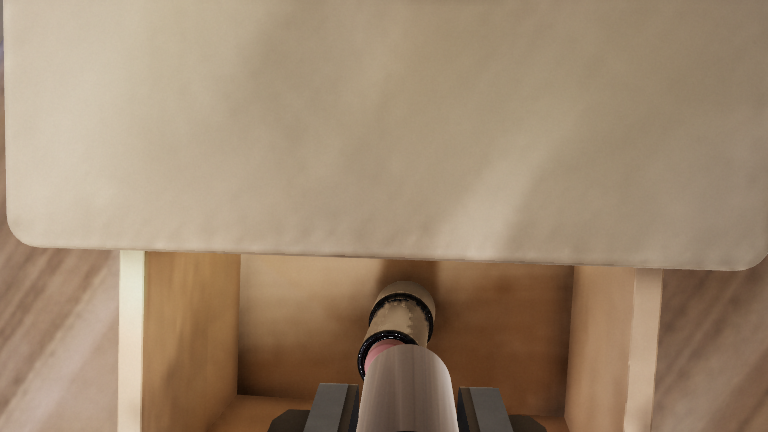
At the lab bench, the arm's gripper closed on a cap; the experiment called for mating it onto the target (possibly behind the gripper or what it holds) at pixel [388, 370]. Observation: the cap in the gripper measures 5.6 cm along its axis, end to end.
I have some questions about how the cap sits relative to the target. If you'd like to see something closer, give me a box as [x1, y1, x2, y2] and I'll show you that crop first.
[350, 302, 480, 432]
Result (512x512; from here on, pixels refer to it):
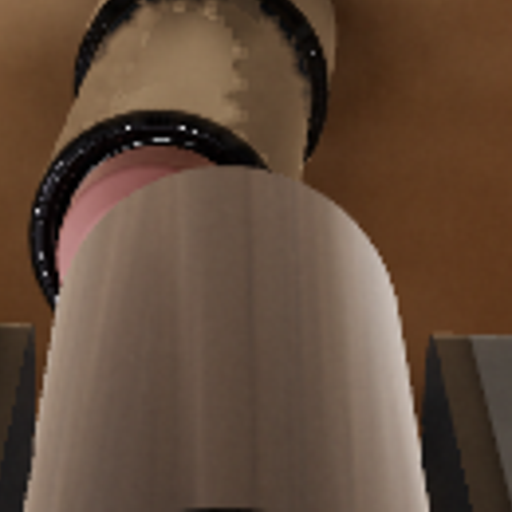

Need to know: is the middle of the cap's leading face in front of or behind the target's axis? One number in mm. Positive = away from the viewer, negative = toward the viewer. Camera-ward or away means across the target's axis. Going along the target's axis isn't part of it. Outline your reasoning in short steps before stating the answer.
Leading end at (226, 335), target at (149, 271)
Gap along the axis ≈ 15.2 mm
Pushed straight on, it lands at (242, 262)
Its miss has a component of 33.7 px toward the viewer
Scale that way ≈ 16.75 px/mm
Offset = 33.7 / 16.75 = 2.0 mm
=> -2.0

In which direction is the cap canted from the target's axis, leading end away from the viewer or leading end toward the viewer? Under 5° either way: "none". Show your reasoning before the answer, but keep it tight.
If it were straight, the cap would be seen about 16° from end-on
It's seen about 16° from end-on
Its back end leans 16 - 16 = 0°
=> none

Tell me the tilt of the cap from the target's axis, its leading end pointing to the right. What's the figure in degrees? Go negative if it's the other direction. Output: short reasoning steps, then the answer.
Leading end at (226, 335)
20 mm back along its center line: (226, 450)
If it were straight, that would be at (201, 452)
The difference has a component of 23.7 px to the right
At about 20.84 px/mm, that's 23.7 / 20.84 = 1.1 mm
Its back end leans asin(1.1 / 20) = 3° that way, so its leading end points to the left
=> -3

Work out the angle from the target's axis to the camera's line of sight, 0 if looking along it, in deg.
16°

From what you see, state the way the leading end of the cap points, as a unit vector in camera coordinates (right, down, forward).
[0.03, -0.08, 1.00]

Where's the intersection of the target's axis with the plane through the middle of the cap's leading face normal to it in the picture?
(126, 345)

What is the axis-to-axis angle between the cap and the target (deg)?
3°
